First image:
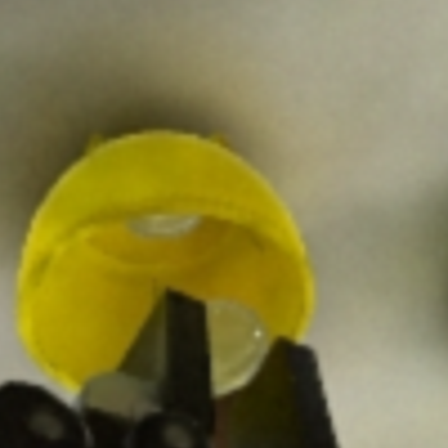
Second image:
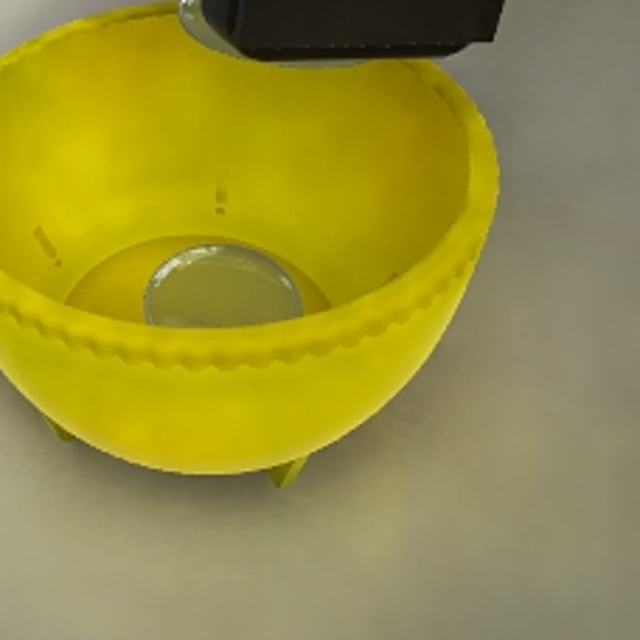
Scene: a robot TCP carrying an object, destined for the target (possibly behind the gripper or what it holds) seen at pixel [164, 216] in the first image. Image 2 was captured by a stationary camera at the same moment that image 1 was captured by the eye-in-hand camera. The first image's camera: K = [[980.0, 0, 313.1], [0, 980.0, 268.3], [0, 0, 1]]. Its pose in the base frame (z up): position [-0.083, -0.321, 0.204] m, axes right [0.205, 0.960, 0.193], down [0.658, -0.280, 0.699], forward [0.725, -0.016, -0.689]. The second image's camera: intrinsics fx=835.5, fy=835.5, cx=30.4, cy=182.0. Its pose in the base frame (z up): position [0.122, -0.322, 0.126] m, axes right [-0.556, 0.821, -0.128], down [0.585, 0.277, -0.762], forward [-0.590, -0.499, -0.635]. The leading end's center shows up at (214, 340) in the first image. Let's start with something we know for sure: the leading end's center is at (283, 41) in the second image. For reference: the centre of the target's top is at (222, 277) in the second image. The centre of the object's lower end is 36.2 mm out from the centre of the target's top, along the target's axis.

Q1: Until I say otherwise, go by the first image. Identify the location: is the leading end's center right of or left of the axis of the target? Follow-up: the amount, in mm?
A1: right, 6.1 mm
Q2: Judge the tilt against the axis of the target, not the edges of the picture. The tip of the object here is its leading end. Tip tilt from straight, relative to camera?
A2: 15° away from the camera.
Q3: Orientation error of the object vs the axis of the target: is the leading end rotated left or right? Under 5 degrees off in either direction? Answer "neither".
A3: neither
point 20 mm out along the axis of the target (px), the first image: (173, 283)
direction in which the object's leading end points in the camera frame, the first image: [-0.16, -0.50, 0.85]
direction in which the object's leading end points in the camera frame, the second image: [-0.04, 0.88, 0.48]
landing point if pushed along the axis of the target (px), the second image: (264, 301)
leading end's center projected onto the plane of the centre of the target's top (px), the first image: (193, 212)
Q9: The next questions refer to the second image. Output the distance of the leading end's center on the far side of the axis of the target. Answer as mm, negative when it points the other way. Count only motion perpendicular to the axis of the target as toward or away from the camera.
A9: -3.3
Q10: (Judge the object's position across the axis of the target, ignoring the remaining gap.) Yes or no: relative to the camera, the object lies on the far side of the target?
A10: No
